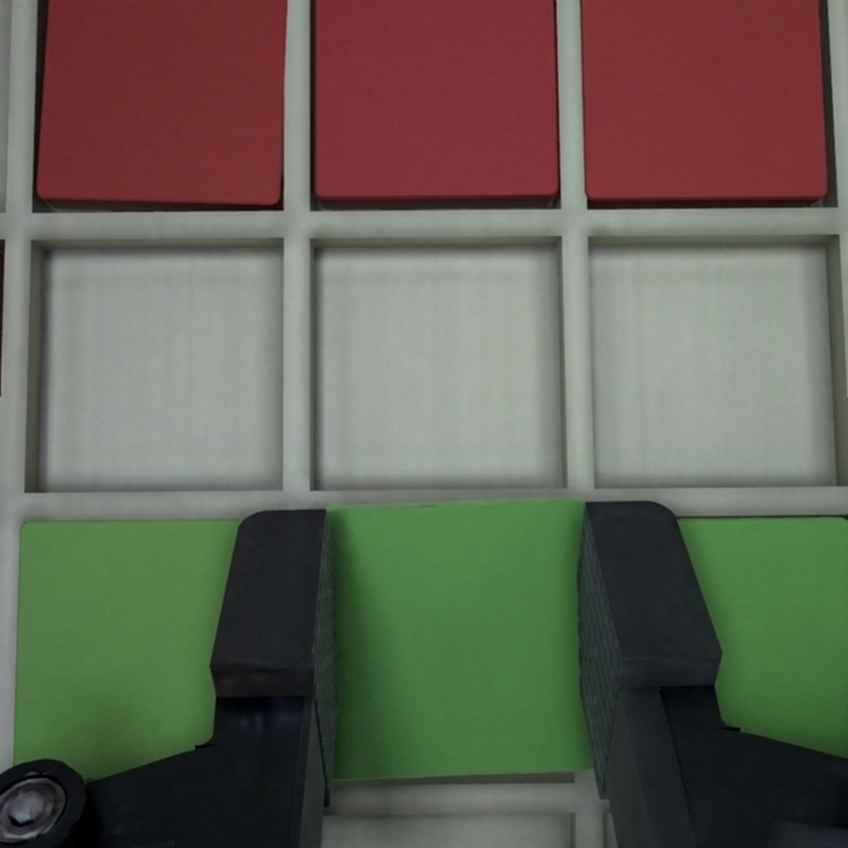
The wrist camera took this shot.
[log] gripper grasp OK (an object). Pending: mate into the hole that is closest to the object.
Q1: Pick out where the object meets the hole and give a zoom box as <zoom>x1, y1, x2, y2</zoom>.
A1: <zoom>200, 358, 690, 848</zoom>
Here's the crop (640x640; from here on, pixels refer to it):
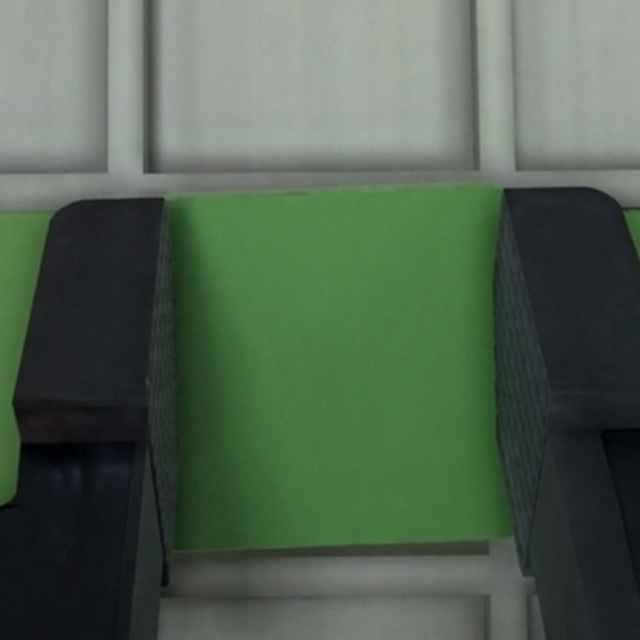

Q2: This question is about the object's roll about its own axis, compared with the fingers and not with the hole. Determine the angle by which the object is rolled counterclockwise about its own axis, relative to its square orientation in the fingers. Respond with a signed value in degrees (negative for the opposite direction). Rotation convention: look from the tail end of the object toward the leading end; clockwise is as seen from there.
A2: 1

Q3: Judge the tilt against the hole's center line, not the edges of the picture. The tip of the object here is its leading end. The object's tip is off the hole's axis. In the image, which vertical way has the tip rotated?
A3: Up

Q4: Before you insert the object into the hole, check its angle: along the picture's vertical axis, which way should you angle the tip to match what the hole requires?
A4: Down

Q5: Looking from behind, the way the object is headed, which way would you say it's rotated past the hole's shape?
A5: Counterclockwise.

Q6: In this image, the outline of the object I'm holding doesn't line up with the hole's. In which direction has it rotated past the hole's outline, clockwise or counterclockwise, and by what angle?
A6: Counterclockwise, 2°.

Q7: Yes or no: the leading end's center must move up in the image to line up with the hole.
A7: no

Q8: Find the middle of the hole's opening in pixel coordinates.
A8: (314, 381)

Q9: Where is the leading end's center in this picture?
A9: (333, 357)

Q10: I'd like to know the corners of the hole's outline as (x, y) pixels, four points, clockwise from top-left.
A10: (141, 209), (483, 206), (490, 557), (140, 560)

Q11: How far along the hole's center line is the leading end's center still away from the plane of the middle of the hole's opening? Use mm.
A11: Hard to tell from nearly end-on: about 0 to 10 mm. A side view would settle it.

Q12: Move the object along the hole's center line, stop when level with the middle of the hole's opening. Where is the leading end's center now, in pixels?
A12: (331, 352)

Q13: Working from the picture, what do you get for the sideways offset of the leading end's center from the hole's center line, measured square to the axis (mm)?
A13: 2.6 mm
